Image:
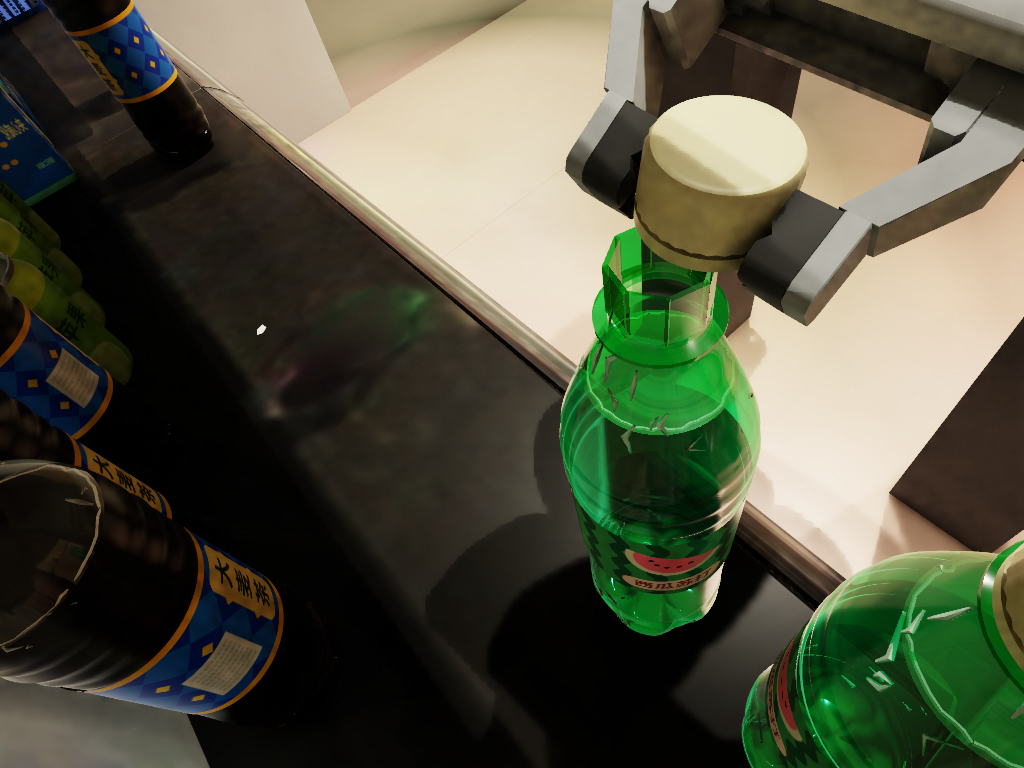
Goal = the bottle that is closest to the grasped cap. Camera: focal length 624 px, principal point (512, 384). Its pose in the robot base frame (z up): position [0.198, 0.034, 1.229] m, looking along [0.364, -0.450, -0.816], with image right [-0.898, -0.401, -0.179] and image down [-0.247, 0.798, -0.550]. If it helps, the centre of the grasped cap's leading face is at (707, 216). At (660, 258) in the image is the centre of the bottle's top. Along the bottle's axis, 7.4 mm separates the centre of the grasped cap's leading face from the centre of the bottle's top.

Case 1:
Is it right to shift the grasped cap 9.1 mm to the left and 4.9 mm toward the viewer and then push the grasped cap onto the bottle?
Not yet. Swing the grasped cap's upper end 7° to the left, pivoting on its bottom. Then make that move, and push it straight on.

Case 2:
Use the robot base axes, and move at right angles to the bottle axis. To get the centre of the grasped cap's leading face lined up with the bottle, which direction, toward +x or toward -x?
+x

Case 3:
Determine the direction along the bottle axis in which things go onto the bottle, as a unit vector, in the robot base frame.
[0.00, 0.00, -1.00]

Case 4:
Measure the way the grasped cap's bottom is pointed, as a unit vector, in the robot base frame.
[0.12, 0.00, -0.99]

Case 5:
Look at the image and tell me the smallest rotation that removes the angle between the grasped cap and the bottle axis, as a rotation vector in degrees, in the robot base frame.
[0, 7, 0]
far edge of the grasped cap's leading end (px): (709, 167)
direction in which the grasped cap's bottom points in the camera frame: [0.07, 0.51, 0.86]
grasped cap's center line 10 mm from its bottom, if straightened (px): (710, 177)
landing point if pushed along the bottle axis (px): (704, 242)
